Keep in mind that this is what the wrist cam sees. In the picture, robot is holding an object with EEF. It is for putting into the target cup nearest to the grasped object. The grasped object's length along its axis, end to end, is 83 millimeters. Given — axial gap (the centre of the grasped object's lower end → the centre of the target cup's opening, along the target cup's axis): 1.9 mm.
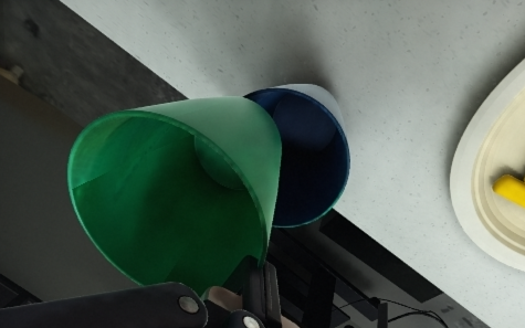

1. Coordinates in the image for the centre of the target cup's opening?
(275, 167)
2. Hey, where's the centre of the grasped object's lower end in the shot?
(236, 146)
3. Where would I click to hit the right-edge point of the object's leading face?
(282, 152)
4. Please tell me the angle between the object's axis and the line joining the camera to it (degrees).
27.6
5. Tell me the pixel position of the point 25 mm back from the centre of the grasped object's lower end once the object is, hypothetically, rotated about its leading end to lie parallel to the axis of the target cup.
(218, 164)
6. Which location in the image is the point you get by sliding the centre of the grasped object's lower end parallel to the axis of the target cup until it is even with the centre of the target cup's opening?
(237, 145)
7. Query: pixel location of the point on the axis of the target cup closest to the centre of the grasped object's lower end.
(274, 168)
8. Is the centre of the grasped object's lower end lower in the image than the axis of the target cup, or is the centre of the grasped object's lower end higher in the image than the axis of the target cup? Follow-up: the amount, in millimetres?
9.1 mm higher
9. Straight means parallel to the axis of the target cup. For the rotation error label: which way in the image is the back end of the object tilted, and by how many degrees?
Right, 1.5°
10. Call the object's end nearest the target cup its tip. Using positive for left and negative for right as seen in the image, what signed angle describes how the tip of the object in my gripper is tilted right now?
1.5°
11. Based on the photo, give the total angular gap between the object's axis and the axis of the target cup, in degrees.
1.5
